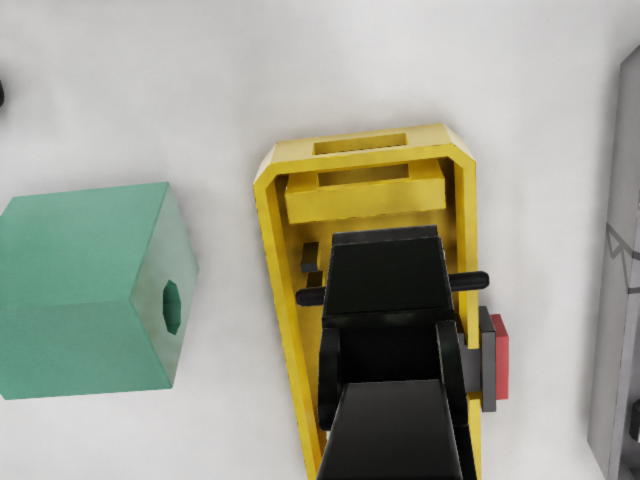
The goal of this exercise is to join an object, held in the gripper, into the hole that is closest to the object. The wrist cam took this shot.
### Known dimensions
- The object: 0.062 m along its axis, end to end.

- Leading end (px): (296, 298)
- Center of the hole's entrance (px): (172, 307)
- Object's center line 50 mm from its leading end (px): (450, 283)
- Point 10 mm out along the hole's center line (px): (201, 305)
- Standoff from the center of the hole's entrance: 42.6 mm
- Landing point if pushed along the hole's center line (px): (169, 308)
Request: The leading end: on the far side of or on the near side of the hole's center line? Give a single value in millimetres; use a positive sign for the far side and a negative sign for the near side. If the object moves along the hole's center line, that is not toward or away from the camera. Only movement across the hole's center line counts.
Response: -2.4
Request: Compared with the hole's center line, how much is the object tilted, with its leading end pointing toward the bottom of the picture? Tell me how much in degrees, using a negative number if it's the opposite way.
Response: +1
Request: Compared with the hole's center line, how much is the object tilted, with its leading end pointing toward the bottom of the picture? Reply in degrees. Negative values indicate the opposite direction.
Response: +1
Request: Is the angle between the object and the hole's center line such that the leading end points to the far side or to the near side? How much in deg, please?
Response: 0°
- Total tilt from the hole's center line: 1°
